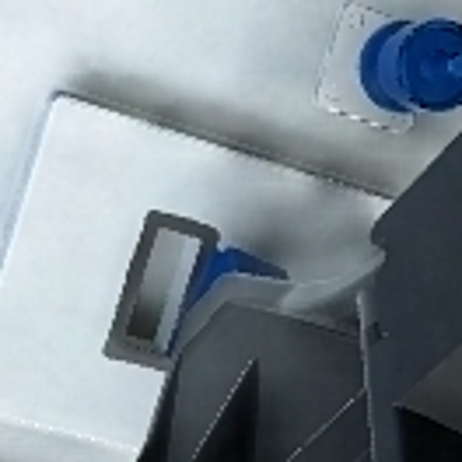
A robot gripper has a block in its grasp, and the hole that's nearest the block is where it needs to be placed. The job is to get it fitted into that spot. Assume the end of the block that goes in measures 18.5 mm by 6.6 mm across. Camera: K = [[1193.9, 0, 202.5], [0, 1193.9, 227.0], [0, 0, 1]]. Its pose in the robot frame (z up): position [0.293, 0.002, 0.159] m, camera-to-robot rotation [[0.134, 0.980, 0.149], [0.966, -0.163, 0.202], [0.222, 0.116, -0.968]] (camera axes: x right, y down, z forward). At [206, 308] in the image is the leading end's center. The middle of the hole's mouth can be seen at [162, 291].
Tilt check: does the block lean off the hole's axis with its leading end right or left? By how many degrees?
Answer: Hard to tell from this view: somewhere between 13.0° left and 15.0° right. A closer look or another angle would help.
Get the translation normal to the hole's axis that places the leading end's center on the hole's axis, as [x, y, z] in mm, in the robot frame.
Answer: [-3.6, -6.5, 0.0]
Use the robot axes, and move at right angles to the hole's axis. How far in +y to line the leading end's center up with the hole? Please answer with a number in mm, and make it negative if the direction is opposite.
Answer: -6.5
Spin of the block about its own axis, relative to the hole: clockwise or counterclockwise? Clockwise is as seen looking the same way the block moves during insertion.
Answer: clockwise
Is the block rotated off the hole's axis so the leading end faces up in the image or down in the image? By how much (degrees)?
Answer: Unclear from this view: somewhere between 21.0° up and 7.0° down. A closer look or another angle would help.
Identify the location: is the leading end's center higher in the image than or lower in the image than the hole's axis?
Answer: lower
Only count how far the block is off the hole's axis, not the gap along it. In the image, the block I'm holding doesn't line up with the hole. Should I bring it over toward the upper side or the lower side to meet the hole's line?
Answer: upper
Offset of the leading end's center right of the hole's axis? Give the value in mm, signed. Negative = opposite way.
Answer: 6.9
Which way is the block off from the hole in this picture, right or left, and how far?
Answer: Right, 6.9 mm
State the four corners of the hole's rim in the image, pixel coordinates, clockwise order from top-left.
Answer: [158, 226], [203, 239], [166, 356], [121, 344]
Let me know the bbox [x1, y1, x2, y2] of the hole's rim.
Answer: [121, 226, 203, 356]
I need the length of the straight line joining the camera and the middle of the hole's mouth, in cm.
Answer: 18.8 cm
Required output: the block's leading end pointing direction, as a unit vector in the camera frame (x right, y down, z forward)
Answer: [-0.29, -0.14, 0.95]
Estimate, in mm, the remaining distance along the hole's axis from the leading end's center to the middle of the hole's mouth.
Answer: Hard to tell when looking along the axis: about 0 to 4 mm. A side view would help.
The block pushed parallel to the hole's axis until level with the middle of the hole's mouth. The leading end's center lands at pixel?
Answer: [205, 307]
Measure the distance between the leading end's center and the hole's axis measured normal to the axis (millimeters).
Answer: 7.4
